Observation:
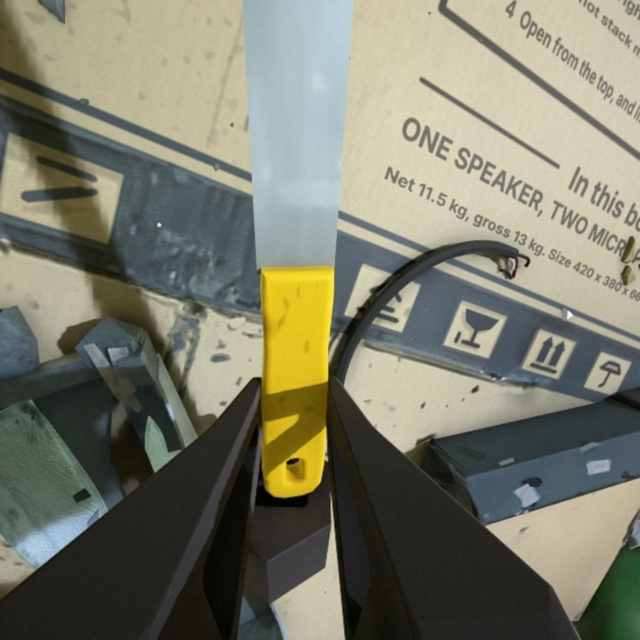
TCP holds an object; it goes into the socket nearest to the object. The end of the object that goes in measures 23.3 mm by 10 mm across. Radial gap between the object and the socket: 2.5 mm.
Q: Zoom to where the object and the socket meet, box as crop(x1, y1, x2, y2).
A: crop(160, 350, 380, 570)
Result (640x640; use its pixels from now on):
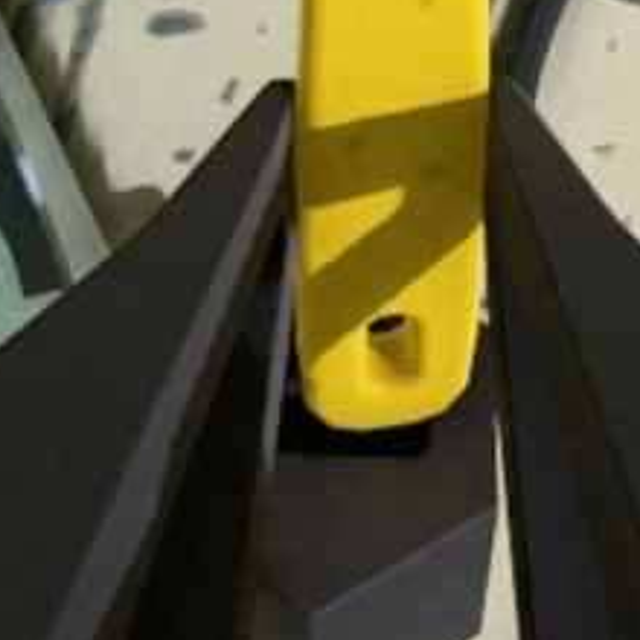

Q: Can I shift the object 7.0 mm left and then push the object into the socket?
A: No. Roll the object 11° clockwise, as seen from its rear end. Then make that move, and guide it straight in.

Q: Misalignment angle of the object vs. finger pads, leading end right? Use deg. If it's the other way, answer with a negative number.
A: -1
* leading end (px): (384,399)
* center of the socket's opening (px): (336,403)
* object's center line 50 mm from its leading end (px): (390,152)
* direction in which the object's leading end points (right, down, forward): [-0.06, 0.85, 0.52]
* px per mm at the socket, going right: 7.0
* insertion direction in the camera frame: [-0.06, 0.85, 0.53]

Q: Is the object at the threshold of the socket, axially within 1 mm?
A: yes
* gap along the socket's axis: 0.4 mm
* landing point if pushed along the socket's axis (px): (384,400)
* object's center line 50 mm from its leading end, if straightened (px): (389,155)
